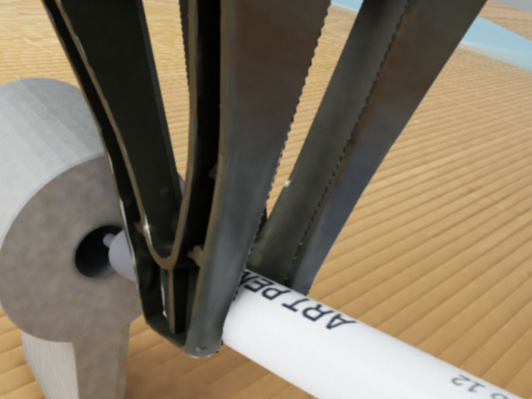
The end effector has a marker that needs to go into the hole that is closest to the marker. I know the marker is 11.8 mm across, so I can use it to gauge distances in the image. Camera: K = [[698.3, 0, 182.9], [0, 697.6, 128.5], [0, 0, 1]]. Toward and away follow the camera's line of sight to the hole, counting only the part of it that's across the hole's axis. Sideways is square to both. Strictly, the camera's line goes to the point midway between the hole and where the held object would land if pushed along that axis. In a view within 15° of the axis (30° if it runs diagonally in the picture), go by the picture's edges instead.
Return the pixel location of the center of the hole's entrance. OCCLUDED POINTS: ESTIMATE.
[102, 251]
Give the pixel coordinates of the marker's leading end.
[106, 238]
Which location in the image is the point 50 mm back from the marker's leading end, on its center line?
[269, 326]
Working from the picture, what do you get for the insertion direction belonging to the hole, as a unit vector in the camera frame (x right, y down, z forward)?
[-0.51, -0.38, 0.77]
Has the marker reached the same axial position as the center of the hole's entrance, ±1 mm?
Yes
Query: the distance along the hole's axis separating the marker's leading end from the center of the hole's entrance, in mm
0.7 mm
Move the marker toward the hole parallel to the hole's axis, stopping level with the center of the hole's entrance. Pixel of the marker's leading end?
[105, 236]
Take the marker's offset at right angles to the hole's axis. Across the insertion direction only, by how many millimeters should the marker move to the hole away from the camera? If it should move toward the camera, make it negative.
+2.7 mm
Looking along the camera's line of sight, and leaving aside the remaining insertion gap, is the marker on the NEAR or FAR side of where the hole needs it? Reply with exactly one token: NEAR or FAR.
NEAR
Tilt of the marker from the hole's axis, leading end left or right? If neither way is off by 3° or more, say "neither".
Left
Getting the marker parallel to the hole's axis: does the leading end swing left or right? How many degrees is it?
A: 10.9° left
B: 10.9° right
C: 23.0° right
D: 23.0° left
B
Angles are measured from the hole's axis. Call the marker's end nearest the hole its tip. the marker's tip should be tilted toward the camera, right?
yes
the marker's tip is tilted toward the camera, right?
no
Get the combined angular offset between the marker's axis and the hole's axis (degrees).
15.4°
